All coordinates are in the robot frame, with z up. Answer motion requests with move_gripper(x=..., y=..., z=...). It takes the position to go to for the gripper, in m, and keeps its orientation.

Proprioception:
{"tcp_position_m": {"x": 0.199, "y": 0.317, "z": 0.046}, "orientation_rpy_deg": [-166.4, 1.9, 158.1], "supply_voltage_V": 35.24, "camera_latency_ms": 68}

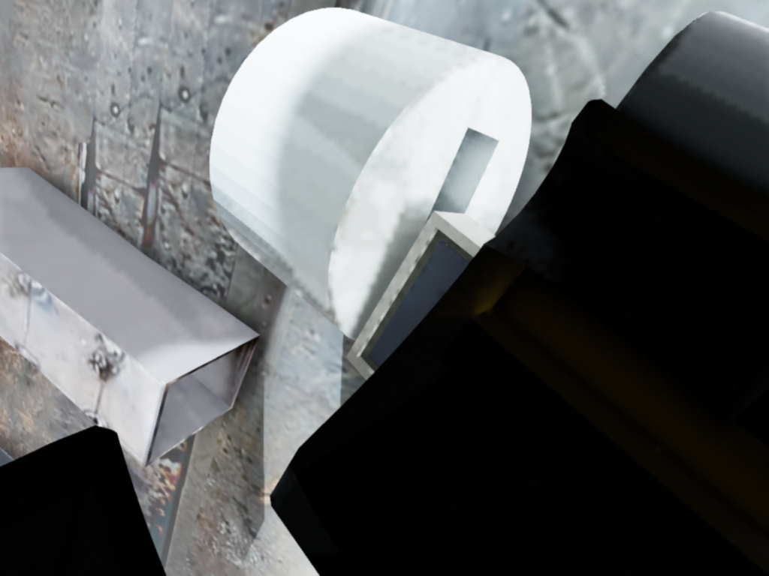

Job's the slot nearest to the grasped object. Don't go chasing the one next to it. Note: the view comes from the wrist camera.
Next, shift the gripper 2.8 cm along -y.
move_gripper(x=0.199, y=0.289, z=0.046)
